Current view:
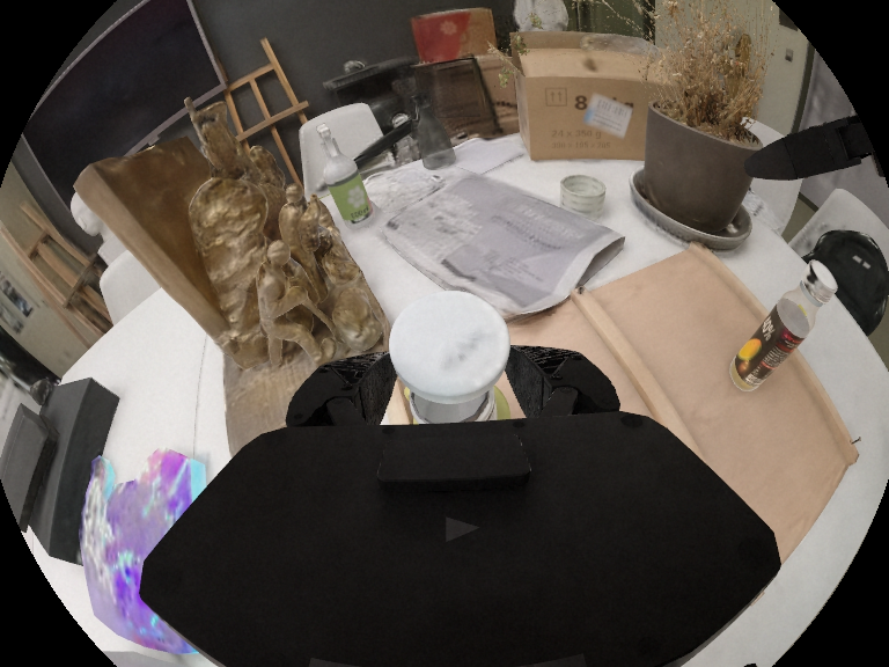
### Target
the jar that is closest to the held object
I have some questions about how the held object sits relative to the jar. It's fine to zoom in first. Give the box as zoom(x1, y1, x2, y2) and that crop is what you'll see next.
zoom(380, 280, 570, 470)
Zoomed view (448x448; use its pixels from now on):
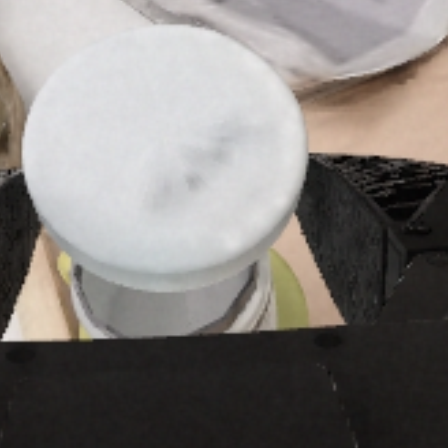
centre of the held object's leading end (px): (165, 160)
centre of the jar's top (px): (161, 255)
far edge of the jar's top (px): (135, 179)
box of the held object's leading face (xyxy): [29, 49, 302, 292]
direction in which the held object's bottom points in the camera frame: [0.04, 0.51, 0.86]
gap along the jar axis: 49.8 mm
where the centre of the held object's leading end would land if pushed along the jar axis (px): (197, 259)
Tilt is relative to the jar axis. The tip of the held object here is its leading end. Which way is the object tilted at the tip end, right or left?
Left
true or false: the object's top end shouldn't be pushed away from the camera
false
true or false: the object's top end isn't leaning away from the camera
true
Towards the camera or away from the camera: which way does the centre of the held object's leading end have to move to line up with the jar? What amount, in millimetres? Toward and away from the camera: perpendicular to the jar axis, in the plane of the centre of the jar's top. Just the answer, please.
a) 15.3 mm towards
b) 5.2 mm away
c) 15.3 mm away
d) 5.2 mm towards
b
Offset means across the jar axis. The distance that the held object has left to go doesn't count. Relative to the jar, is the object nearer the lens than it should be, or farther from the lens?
Nearer
